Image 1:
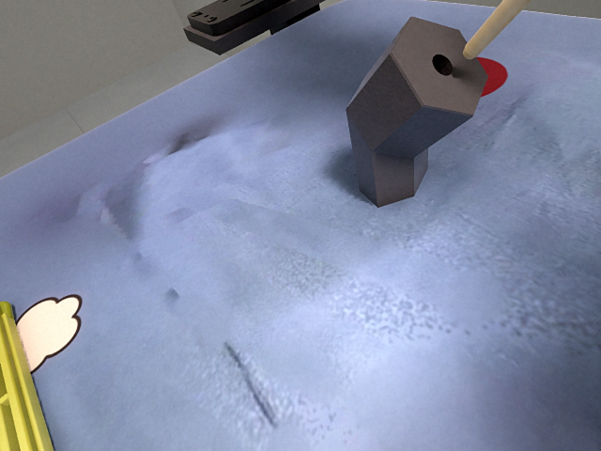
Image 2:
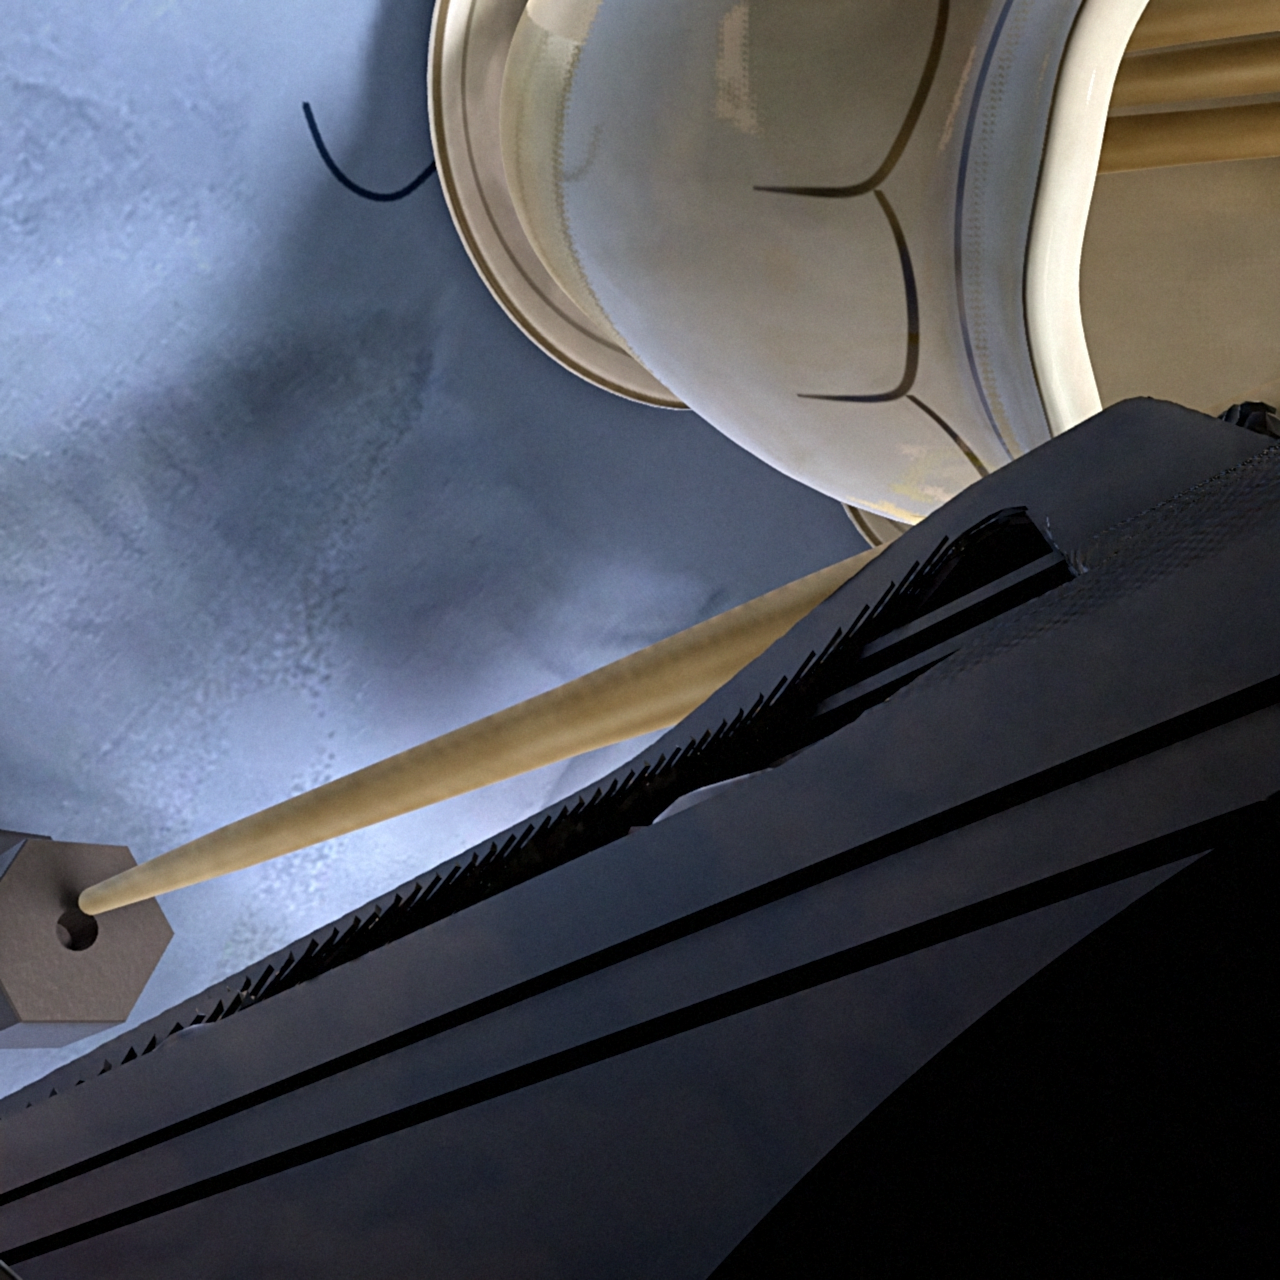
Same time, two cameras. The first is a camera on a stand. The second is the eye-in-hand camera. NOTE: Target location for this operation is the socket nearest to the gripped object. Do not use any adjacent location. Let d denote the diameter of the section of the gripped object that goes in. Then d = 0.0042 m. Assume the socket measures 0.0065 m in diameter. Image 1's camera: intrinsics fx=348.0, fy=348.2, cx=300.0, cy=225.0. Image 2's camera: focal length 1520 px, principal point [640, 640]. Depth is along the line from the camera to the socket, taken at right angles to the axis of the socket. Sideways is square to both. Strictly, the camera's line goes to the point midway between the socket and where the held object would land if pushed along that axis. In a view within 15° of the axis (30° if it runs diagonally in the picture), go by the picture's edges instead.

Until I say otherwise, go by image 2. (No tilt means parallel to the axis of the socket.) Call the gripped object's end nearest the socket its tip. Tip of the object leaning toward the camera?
No
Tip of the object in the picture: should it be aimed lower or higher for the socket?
lower
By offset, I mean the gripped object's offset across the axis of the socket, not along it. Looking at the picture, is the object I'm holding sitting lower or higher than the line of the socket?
higher
